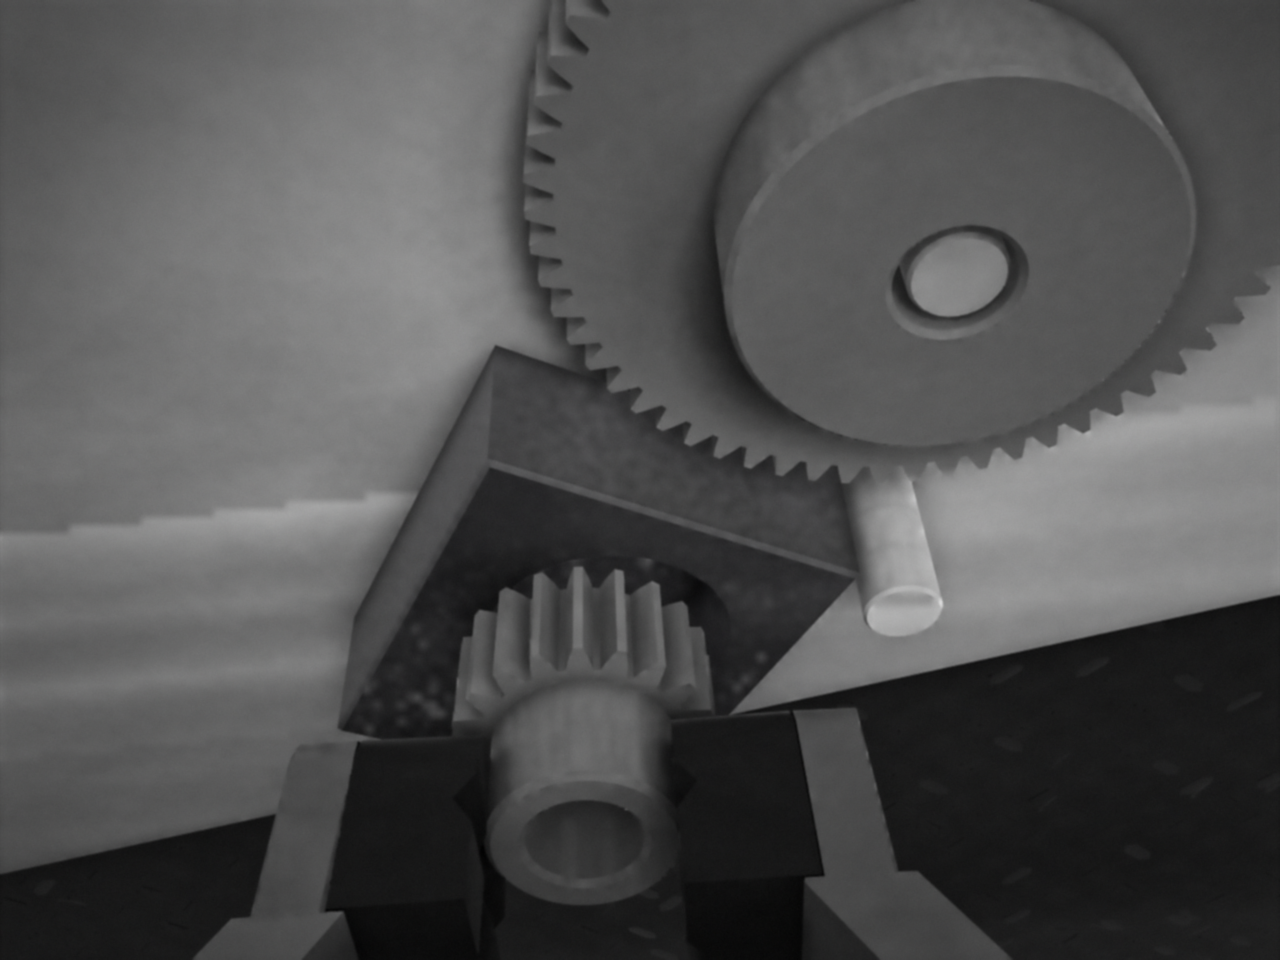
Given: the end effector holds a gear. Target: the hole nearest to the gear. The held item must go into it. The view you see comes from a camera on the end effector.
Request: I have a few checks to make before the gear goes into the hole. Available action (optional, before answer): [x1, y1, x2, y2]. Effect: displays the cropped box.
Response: [70, 160, 850, 940]
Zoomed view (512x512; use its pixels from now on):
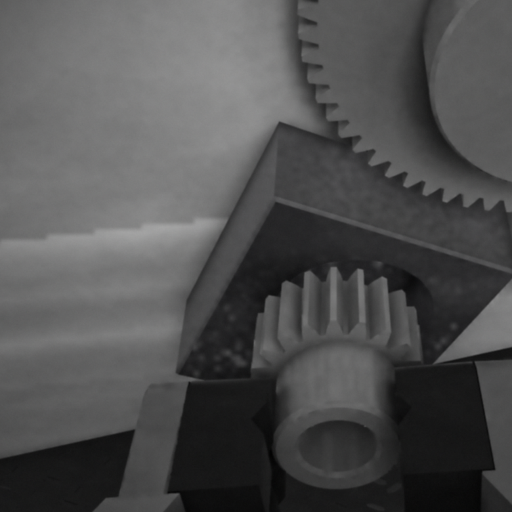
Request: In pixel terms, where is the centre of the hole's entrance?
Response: (354, 312)
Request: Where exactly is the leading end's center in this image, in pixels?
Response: (337, 330)
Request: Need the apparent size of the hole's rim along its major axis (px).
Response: 159
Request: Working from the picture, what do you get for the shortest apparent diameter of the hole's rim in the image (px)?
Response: 97
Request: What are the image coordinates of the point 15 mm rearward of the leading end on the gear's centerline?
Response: (337, 413)
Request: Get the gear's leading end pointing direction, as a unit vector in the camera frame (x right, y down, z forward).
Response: [-0.04, -0.57, 0.82]
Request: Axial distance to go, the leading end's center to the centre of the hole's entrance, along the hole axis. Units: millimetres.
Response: 8.6 mm
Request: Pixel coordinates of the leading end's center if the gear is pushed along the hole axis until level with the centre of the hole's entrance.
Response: (337, 282)
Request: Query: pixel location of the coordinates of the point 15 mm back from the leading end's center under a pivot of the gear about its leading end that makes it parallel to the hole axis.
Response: (338, 427)
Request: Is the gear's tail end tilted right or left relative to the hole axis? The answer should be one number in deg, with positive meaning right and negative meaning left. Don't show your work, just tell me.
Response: 0
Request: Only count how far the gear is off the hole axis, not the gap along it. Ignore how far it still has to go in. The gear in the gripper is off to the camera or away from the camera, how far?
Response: To the camera, 7.2 mm.
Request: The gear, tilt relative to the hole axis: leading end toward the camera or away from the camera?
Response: away
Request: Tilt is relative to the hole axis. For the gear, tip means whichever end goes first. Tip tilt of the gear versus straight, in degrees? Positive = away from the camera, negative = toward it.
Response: +11°
